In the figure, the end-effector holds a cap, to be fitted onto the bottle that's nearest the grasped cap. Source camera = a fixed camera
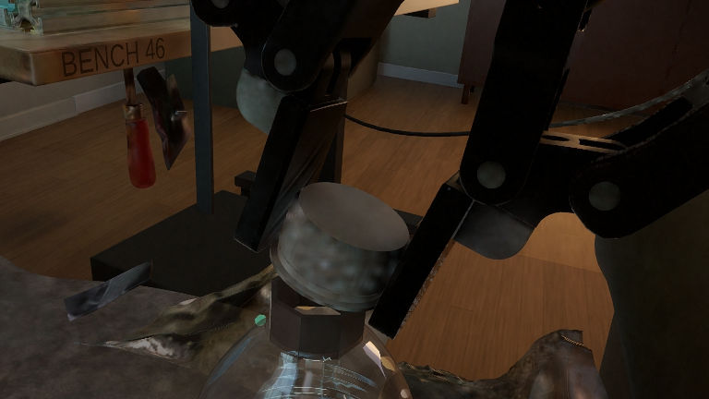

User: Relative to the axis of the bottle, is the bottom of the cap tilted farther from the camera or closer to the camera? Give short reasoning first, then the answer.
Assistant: Bottom at (331, 267)
10 mm back along its center line: (346, 234)
If it were straight, that would be at (334, 230)
The difference has a component of 1.3 px closer to the camera
At about 2.0 px/mm, that's 1.3 / 2.0 = 0.6 mm
Its top leans asin(0.6 / 10) = 3° that way, so its bottom points farther from the camera
=> farther

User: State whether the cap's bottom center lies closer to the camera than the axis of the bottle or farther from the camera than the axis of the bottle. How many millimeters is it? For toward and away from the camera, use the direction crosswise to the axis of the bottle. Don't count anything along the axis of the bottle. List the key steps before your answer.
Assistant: Bottom at (331, 267), bottle at (318, 290)
Gap along the axis ≈ 7.0 mm
Pushed straight on, it lands at (328, 292)
Its miss has a component of 1.7 px closer to the camera
Scale that way ≈ 2.28 px/mm
Offset = 1.7 / 2.28 = 0.7 mm
=> closer, 0.7 mm

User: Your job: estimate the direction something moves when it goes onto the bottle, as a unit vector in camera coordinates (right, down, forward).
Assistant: [-0.10, 0.91, 0.41]

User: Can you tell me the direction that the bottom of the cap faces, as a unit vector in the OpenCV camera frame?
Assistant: [-0.36, 0.82, 0.44]
